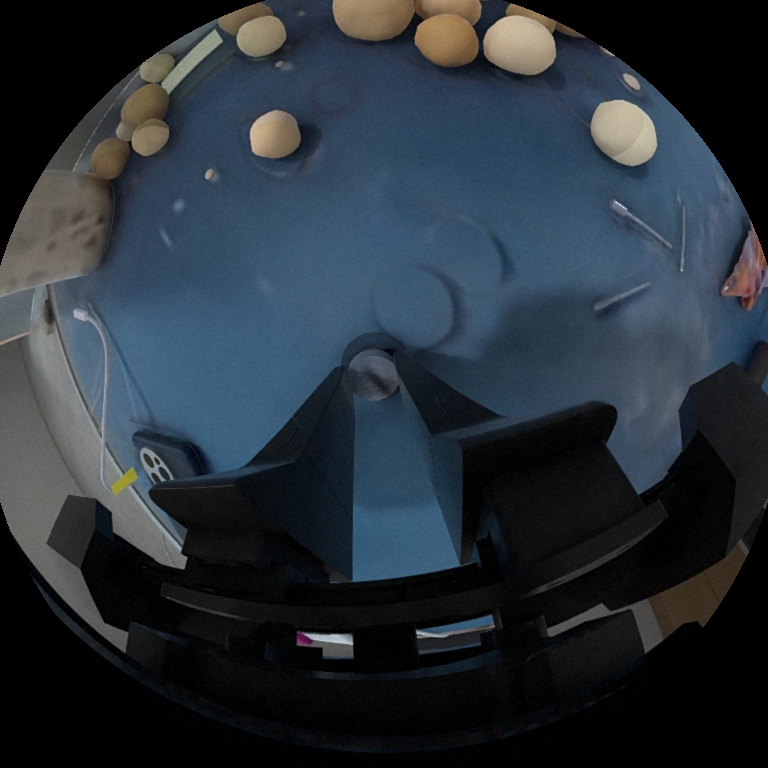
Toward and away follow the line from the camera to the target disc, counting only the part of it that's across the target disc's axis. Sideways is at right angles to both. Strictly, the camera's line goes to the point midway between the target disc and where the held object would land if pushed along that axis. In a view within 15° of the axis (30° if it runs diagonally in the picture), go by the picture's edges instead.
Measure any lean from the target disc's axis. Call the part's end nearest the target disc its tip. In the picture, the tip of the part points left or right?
left
